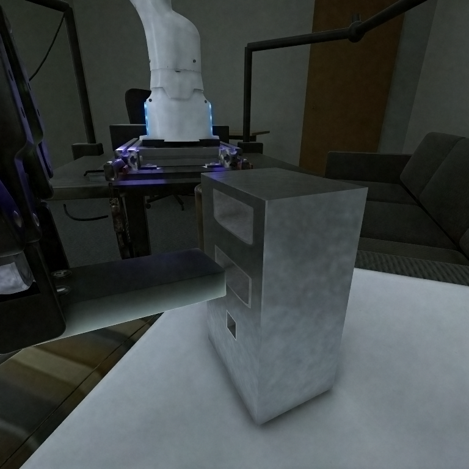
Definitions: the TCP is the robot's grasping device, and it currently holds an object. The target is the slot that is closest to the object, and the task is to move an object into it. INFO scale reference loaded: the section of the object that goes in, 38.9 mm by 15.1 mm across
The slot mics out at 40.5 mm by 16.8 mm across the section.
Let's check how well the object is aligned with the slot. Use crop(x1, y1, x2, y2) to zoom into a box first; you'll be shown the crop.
crop(20, 140, 280, 400)
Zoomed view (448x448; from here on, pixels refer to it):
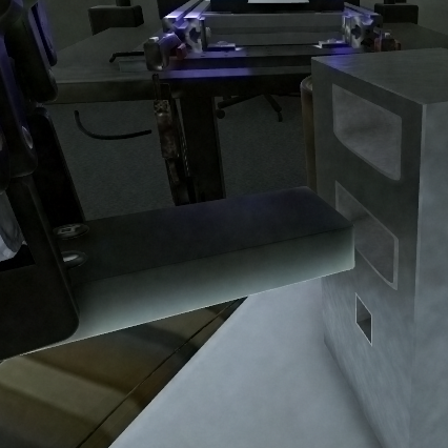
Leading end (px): (329,224)
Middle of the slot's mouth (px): (362,231)
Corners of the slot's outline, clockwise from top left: (337,184), (394,238), (393,289), (339,227)
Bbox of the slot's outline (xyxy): [337, 184, 394, 289]
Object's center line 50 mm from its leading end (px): (158,260)
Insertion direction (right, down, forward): [0.90, -0.16, 0.41]
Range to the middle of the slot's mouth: 15.1 cm
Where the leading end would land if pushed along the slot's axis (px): (356,218)
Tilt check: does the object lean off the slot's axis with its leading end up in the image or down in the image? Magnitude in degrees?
Down, 1°
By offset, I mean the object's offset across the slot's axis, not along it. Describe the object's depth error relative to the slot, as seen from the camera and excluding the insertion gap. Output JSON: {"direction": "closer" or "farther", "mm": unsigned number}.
{"direction": "farther", "mm": 3}
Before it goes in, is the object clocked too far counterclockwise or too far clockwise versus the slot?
counterclockwise
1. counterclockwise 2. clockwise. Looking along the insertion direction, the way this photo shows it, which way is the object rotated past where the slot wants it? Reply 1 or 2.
1
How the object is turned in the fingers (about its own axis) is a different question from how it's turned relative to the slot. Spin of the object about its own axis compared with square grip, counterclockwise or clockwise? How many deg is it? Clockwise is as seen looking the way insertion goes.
Counterclockwise, 6°
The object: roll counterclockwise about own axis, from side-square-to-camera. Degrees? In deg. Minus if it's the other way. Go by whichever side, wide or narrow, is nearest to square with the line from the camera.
-26
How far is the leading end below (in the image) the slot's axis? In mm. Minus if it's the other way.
-5
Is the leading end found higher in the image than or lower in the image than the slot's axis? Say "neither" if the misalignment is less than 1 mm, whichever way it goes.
Higher
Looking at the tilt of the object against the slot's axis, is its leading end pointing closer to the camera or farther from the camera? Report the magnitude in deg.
Farther, 3°
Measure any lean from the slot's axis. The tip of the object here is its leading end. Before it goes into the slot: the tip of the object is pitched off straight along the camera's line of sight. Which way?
Away from the lens
